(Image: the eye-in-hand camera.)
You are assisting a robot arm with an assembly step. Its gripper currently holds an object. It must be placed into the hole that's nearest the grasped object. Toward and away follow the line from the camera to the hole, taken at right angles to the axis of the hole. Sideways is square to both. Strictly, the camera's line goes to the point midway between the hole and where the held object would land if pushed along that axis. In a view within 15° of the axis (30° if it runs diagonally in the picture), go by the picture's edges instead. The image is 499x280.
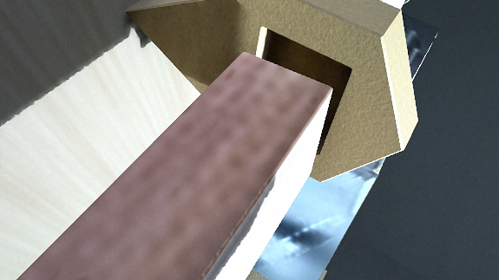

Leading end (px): (280, 115)
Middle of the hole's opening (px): (292, 95)
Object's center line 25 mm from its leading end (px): (241, 165)
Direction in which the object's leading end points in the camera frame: [0.47, -0.62, 0.63]
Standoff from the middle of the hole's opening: 5.9 mm
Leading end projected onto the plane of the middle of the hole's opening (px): (288, 104)
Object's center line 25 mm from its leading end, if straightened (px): (240, 164)

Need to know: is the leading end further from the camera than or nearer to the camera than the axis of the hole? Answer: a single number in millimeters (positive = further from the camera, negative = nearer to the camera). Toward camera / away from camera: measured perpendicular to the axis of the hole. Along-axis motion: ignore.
4.6

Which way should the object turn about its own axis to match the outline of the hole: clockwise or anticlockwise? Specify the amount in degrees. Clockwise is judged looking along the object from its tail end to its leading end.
4° clockwise

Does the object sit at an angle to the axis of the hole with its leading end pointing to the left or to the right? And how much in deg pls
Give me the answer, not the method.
1° left
